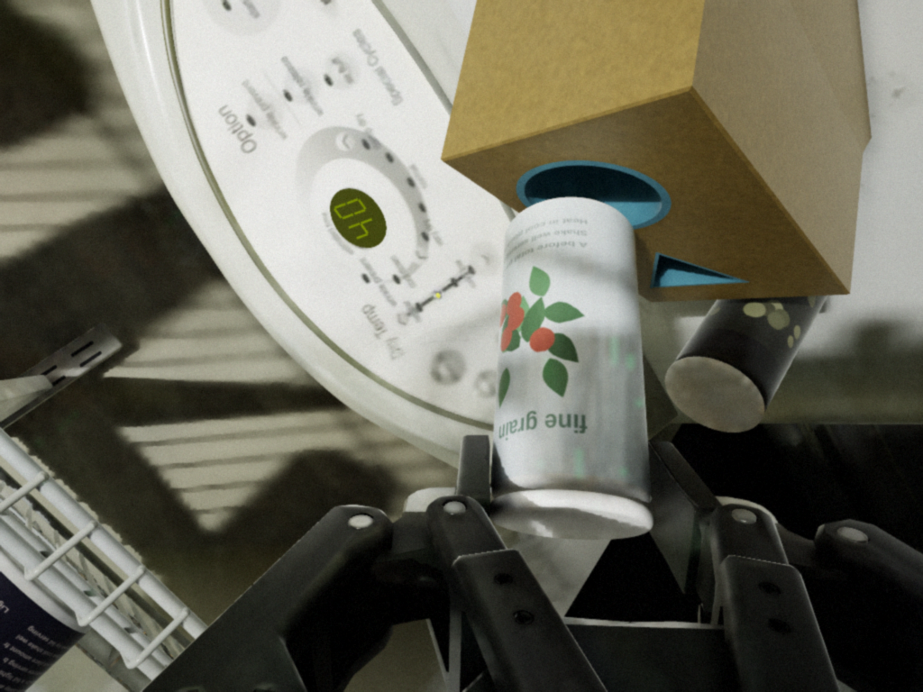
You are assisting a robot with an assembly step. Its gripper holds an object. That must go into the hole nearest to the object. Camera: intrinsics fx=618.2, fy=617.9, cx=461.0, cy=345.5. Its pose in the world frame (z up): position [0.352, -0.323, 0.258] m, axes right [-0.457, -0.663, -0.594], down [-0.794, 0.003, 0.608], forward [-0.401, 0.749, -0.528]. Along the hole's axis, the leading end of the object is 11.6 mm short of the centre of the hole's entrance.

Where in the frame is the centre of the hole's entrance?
[591, 199]
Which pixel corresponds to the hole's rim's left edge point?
[523, 190]
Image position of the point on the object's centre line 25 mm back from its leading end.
[567, 303]
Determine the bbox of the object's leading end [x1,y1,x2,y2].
[506, 194, 633, 271]
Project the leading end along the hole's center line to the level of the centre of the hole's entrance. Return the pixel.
[574, 203]
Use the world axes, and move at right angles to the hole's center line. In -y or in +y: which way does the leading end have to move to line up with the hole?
-y
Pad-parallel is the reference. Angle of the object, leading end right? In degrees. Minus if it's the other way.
3.3
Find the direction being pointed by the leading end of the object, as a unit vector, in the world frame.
[0.49, 0.27, -0.83]
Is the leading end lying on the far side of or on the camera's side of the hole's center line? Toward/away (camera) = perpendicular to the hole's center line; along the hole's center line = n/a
far side
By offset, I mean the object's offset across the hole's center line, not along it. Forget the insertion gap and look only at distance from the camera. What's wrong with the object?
Too far from the camera.
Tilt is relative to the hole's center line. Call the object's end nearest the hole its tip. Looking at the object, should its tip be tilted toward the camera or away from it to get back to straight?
toward
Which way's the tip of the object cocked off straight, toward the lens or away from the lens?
Away
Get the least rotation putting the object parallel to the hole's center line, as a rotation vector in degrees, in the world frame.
[-13, -6, -10]
